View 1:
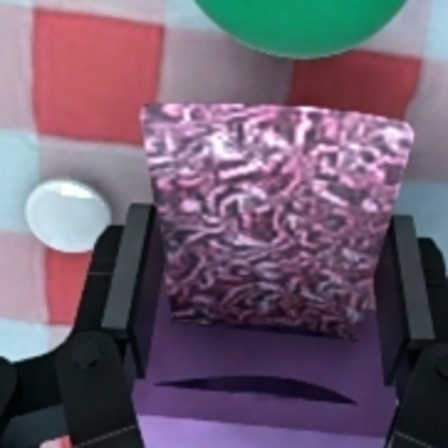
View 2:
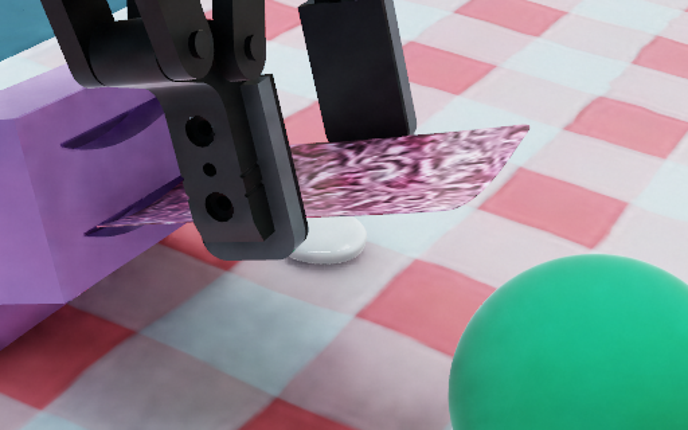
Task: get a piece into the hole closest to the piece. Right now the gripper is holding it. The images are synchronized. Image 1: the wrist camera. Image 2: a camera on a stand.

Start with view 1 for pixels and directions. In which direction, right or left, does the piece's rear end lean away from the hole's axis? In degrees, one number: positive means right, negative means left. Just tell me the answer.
-1
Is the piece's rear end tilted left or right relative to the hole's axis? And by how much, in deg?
Left, 1 deg
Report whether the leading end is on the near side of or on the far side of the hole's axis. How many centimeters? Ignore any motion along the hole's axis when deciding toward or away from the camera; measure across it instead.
Near side, 0.3 cm
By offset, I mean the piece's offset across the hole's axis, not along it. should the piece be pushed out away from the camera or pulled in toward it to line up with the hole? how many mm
pushed out away from the camera, 3 mm
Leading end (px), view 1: x=264, y=328
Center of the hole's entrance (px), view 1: x=263, y=322
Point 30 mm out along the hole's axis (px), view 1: x=268, y=266
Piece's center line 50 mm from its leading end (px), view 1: x=270, y=224
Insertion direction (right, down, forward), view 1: [-0.06, 0.64, 0.76]
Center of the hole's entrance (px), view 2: x=158, y=202
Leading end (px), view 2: x=159, y=192
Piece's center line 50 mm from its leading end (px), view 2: x=342, y=180
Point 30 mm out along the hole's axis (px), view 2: x=263, y=196
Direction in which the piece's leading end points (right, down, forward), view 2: [-0.89, 0.05, 0.46]
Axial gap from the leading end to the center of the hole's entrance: 0.1 cm
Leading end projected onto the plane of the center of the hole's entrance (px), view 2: x=154, y=193
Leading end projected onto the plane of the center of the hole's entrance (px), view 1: x=264, y=330
